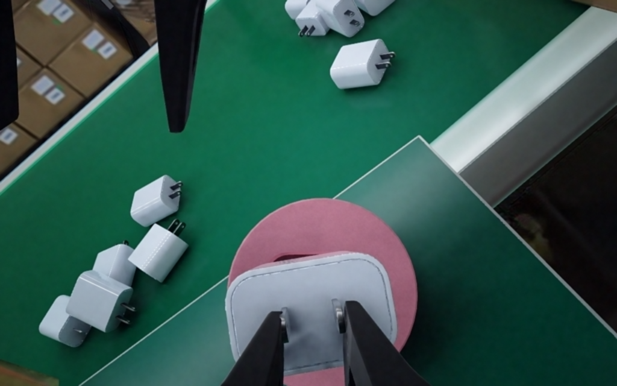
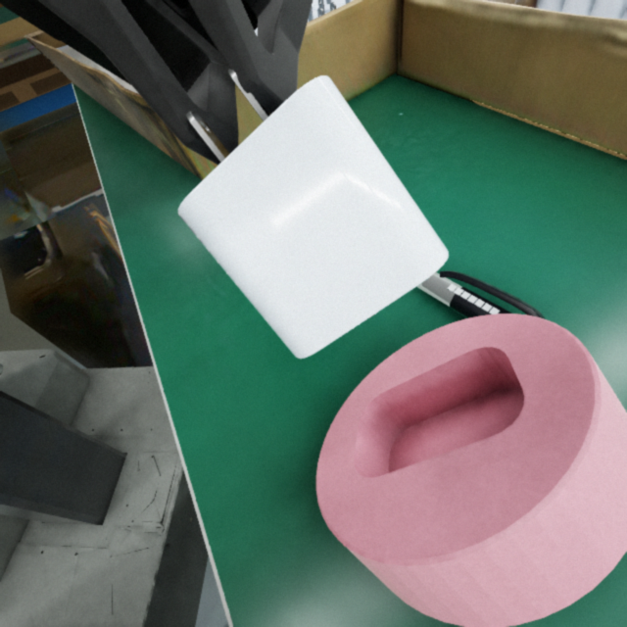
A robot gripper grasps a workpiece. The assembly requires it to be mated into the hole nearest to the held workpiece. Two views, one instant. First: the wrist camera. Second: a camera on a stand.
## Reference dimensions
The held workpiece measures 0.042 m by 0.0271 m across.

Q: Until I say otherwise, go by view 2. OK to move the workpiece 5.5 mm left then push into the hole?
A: Not yet. Tilt the workpiece's rear end 4° toward the camera, pivoting on its leading end. Turn it 9° clockwise, as seen from its rear end. Then make that move, and push it straight in.
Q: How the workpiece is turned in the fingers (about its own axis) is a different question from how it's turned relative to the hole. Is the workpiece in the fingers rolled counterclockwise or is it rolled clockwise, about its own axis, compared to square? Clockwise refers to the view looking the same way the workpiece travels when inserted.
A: counterclockwise
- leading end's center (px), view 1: (309, 297)
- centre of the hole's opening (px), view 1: (322, 291)
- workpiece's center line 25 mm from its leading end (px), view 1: (310, 306)
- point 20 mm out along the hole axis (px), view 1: (324, 292)
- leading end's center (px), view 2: (368, 302)
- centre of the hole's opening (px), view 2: (427, 409)
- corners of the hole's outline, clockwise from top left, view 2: (361, 402), (499, 337), (536, 420), (349, 486)
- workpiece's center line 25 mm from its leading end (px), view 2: (305, 217)
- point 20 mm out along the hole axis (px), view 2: (384, 356)
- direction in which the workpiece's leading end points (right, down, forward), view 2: [0.61, 0.77, 0.17]
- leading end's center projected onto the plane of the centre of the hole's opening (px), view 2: (445, 398)
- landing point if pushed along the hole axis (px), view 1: (309, 295)
